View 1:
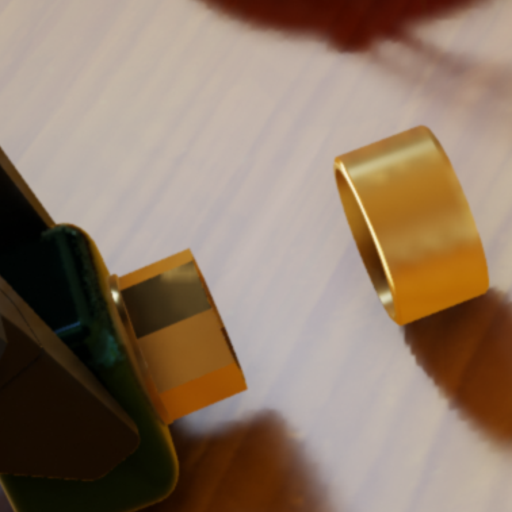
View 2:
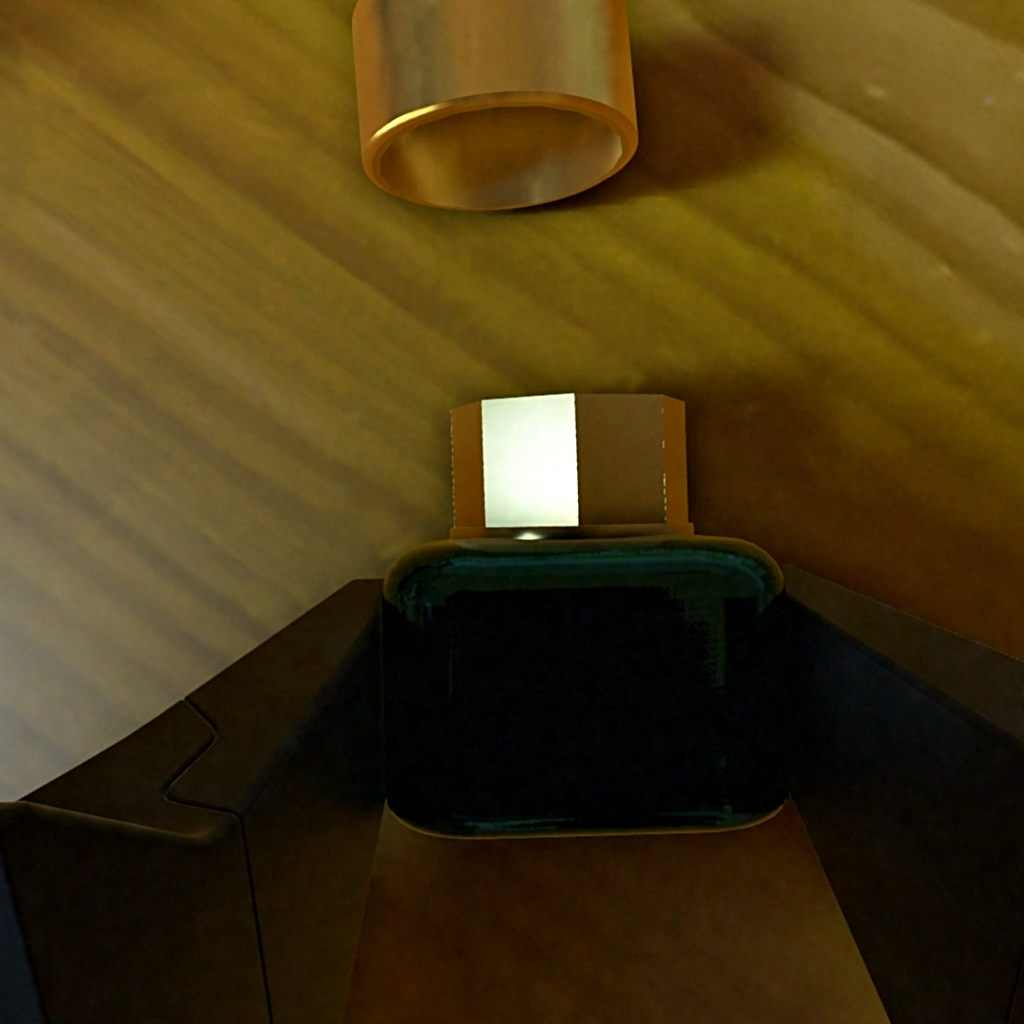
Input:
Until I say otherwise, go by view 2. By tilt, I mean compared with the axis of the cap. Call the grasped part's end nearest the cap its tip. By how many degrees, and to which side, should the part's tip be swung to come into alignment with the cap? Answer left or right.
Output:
4 degrees, left
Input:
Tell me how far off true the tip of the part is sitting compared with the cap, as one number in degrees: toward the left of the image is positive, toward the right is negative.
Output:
-4°
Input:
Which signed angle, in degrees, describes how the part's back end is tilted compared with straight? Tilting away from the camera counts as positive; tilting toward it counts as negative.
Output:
+3°
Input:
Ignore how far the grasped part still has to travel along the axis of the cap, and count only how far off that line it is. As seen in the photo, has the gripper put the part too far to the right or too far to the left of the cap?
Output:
It has put it too far to the right.
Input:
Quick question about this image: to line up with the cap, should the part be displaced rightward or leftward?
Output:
It should be displaced leftward.
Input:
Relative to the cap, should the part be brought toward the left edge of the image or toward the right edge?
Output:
It should be brought toward the left edge.
